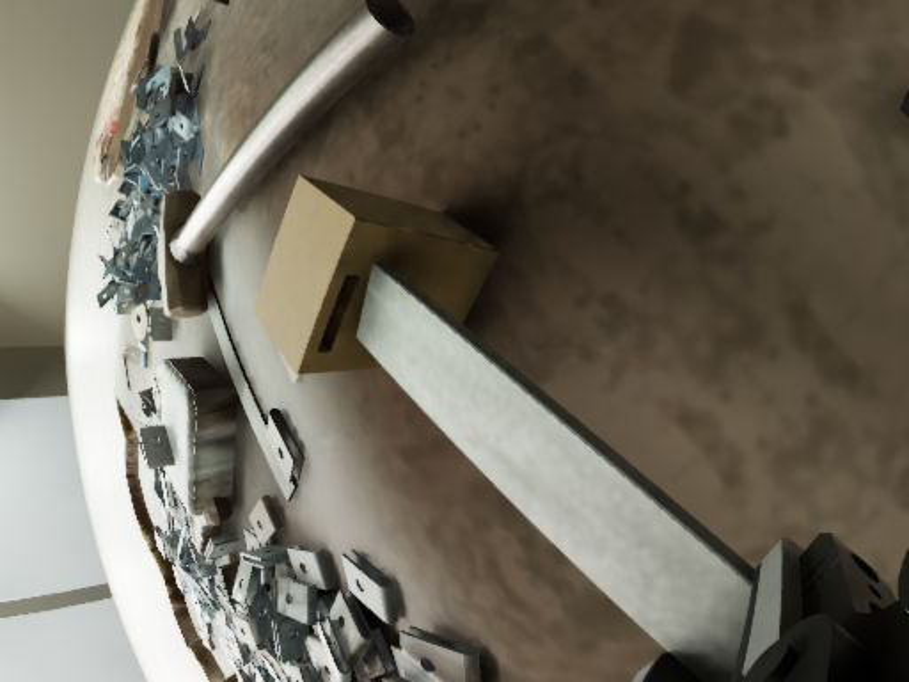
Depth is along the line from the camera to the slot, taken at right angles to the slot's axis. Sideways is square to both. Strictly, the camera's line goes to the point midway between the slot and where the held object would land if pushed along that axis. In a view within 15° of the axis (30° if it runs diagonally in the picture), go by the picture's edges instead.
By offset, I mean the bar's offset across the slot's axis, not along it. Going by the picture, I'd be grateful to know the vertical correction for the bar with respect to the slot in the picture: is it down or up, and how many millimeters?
Down, 9.3 mm
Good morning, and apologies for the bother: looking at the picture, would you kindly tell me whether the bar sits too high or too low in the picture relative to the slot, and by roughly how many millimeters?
Too high, by 9.3 mm
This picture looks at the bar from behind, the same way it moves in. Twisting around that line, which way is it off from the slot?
Counterclockwise.
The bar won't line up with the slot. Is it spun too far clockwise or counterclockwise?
It's spun 10° too far counterclockwise.
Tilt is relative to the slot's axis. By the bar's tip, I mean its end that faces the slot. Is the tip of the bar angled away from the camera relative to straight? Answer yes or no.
yes
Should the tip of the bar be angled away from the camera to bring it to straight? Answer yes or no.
no
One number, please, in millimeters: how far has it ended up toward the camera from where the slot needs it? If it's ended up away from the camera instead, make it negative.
-3.4 mm
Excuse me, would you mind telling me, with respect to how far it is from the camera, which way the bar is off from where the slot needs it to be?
Too far from the camera
